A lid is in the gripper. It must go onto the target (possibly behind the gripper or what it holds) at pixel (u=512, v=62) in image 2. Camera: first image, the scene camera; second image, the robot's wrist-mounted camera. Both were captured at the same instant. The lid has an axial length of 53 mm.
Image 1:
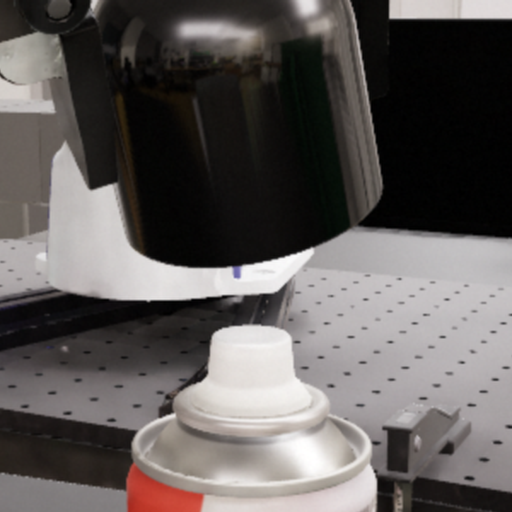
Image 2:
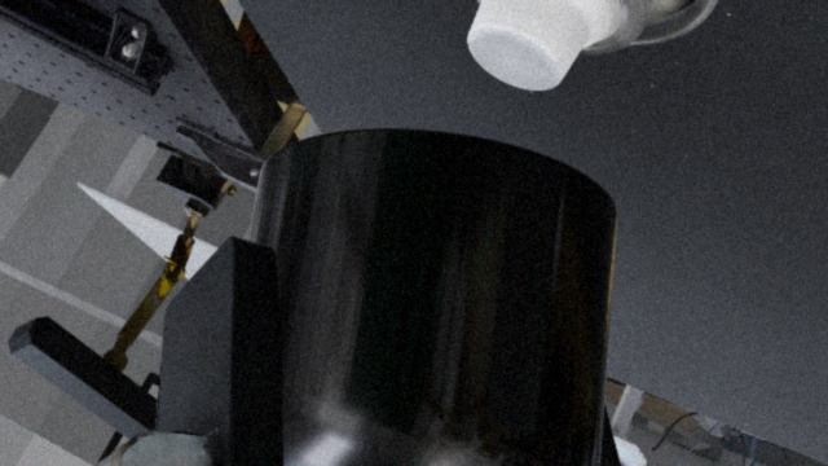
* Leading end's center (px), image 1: [252, 205]
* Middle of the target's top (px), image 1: [250, 333]
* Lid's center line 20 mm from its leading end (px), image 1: [233, 113]
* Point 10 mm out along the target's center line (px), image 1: [250, 286]
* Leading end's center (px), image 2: [436, 205]
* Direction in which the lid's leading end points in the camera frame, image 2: [0.12, -0.94, 0.32]
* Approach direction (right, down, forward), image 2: [0.44, -0.85, 0.28]
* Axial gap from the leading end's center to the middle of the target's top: 27 mm
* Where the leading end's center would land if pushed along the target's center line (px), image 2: [510, 60]
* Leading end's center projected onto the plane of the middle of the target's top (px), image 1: [252, 333]

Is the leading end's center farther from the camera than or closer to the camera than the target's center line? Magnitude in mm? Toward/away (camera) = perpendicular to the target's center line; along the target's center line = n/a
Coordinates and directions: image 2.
0 mm

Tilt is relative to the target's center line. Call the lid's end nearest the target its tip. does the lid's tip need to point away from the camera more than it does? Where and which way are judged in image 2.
no

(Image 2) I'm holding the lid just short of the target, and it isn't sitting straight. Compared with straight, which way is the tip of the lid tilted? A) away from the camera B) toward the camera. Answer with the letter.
A

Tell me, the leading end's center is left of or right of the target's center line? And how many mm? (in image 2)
0 mm

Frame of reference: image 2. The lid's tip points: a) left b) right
a

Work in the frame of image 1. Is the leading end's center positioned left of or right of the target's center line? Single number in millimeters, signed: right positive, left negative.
0
